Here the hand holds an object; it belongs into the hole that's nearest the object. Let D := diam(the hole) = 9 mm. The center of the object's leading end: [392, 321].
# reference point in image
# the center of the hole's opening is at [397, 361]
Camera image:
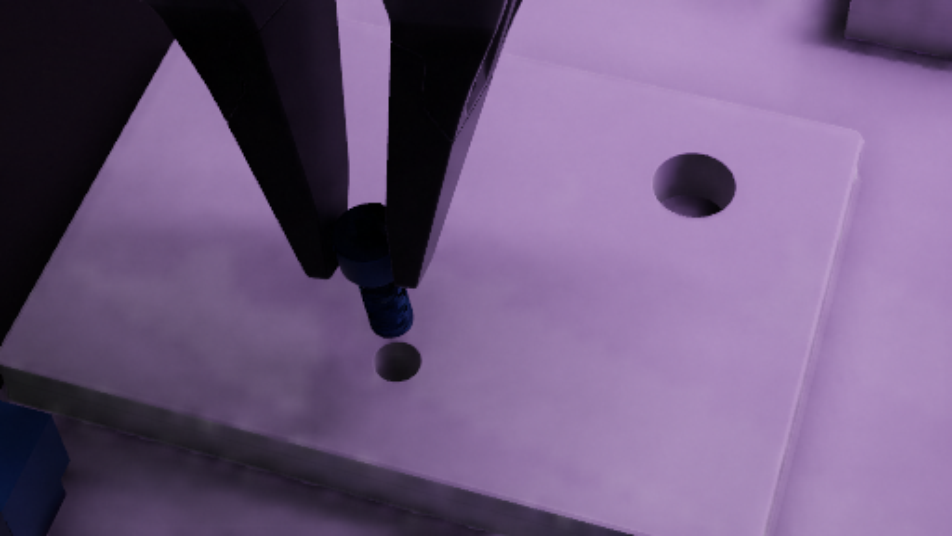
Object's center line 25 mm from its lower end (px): [371, 243]
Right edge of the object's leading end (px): [414, 317]
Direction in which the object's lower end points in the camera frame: [0.11, 0.56, 0.82]
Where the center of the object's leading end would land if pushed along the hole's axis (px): [396, 361]
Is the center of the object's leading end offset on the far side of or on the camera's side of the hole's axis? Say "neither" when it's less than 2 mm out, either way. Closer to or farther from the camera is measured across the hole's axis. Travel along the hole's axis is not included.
neither
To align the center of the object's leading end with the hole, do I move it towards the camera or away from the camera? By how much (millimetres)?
0.0 mm
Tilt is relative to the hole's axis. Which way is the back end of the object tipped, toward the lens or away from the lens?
Toward the lens
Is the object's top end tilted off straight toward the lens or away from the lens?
Toward the lens, 2 degrees.
